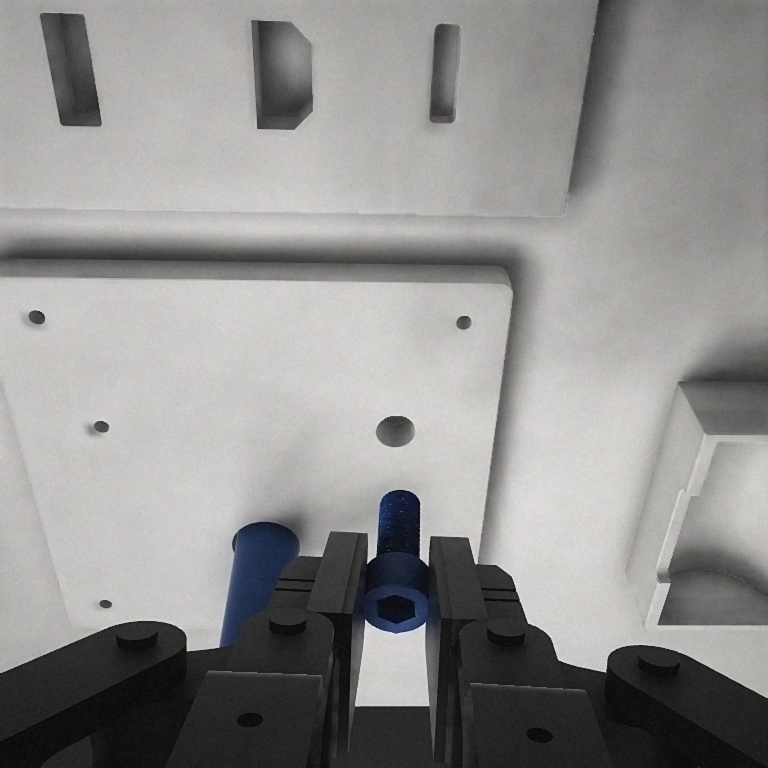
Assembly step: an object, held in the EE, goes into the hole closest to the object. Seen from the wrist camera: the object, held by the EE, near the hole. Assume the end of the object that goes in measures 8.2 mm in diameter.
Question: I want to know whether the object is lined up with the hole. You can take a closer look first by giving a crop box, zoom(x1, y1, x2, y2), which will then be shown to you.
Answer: zoom(190, 310, 500, 620)
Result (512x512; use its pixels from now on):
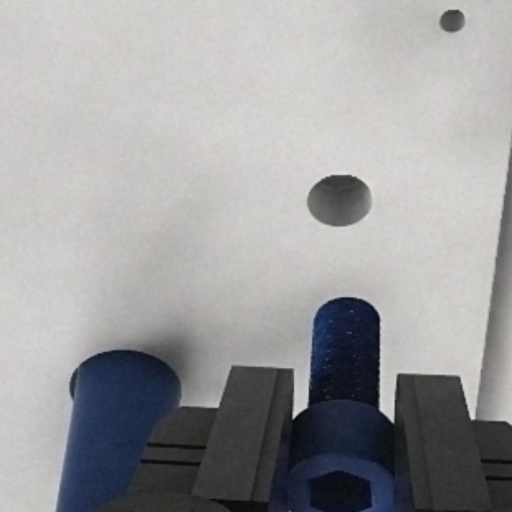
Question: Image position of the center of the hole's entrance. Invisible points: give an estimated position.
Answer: (340, 201)
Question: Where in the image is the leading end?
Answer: (347, 319)
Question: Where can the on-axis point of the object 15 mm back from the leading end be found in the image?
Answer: (343, 405)
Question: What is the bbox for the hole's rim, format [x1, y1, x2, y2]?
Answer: [308, 175, 372, 226]
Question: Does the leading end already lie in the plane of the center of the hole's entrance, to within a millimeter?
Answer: No
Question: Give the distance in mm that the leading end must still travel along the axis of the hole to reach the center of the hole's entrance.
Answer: 26.7 mm
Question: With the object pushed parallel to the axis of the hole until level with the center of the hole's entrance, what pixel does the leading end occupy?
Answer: (339, 187)
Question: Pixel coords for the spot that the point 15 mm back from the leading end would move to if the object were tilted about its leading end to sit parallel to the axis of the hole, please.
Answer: (351, 408)
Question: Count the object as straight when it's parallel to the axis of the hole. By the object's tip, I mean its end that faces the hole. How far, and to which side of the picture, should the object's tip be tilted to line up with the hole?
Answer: 4° to the left
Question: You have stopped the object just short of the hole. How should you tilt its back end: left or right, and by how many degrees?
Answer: Right, 4°
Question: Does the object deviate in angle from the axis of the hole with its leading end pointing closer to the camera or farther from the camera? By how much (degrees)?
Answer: 2° farther
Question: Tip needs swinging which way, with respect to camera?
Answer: Toward the camera.
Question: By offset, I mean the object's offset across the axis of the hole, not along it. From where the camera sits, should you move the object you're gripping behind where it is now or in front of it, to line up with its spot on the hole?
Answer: Behind
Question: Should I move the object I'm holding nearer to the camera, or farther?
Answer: I should move it farther.
